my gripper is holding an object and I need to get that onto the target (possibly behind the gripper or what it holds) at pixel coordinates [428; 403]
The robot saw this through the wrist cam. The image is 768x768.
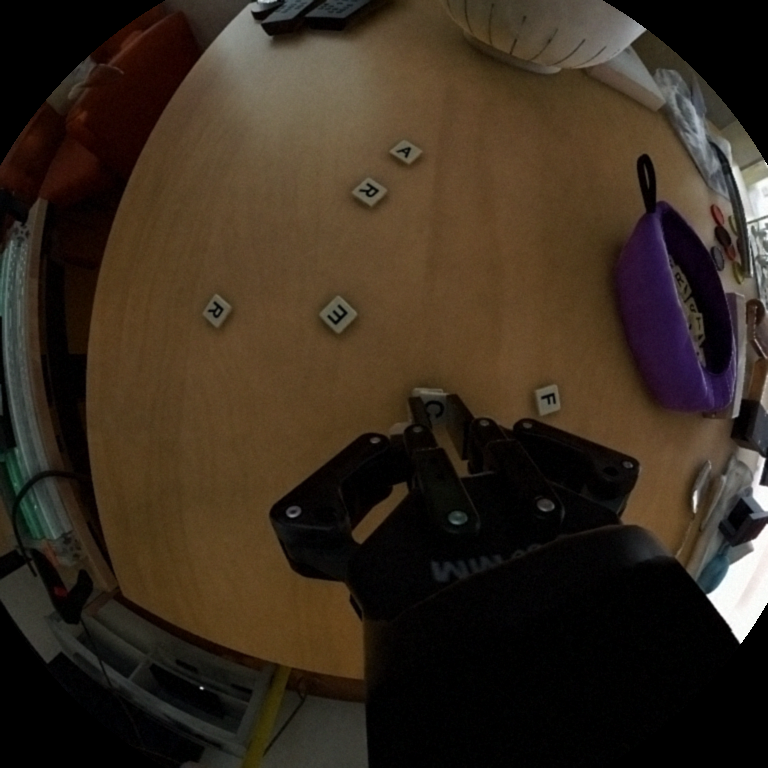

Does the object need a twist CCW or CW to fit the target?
It needs a 5° twist CCW.
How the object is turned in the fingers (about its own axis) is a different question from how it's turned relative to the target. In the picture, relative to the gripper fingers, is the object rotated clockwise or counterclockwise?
It's rotated clockwise.
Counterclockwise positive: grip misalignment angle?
-11°
